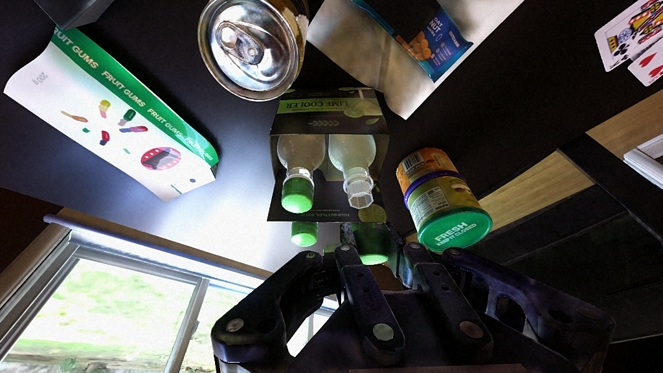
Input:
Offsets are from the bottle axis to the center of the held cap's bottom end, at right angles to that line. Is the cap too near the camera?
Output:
Yes

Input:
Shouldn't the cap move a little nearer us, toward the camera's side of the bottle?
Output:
No

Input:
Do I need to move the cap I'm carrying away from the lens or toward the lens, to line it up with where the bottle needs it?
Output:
I need to move it away from the lens.

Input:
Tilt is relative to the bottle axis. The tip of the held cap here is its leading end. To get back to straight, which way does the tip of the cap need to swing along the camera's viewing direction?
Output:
Away from the camera
